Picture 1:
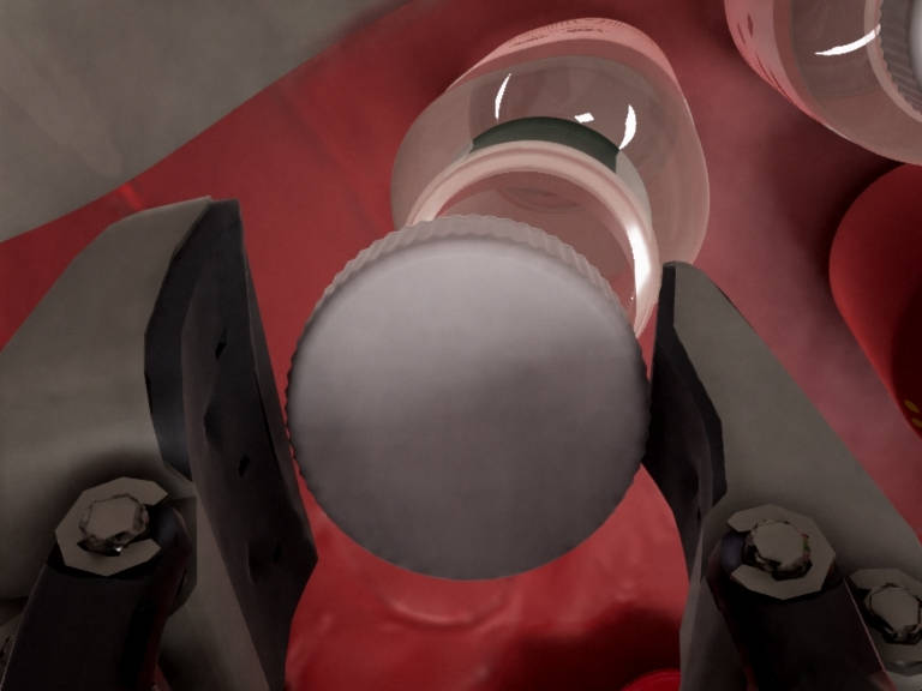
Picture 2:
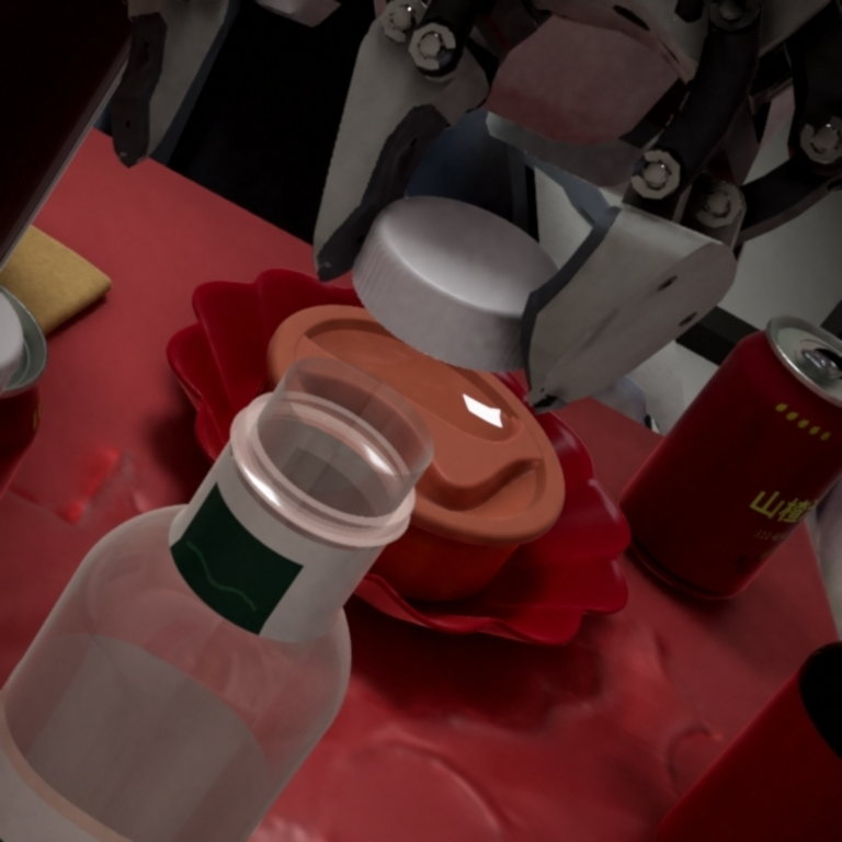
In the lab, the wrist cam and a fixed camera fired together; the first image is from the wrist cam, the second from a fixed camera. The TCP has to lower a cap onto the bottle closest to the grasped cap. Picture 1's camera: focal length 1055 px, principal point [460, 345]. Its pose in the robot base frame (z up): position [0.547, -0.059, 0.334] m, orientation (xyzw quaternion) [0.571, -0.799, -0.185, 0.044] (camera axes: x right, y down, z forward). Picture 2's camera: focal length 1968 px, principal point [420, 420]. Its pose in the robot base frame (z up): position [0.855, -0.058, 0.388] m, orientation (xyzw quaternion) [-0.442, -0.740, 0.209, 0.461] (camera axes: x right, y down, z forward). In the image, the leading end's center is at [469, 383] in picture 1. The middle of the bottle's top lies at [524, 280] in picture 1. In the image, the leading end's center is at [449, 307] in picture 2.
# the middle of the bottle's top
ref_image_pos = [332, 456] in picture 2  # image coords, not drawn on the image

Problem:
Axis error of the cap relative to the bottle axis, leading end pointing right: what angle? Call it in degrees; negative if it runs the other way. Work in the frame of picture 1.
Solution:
-5
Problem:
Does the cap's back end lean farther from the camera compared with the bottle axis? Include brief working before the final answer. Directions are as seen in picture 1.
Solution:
Leading end at [469, 383]
10 mm back along its center line: [467, 409]
If it were straight, that would be at [457, 417]
The difference has a component of 9.8 px closer to the camera
At about 8.07 px/mm, that's 9.8 / 8.07 = 1.2 mm
Its back end leans asin(1.2 / 10) = 7° that way, so its leading end points farther from the camera
So: no
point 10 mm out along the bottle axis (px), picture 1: [518, 299]
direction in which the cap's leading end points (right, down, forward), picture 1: [0.03, -0.26, 0.97]
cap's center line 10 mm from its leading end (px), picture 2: [468, 267]
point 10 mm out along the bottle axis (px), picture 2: [355, 422]
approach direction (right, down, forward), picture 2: [-0.50, 0.72, 0.49]
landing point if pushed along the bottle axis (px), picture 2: [341, 466]
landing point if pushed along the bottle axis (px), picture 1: [506, 278]
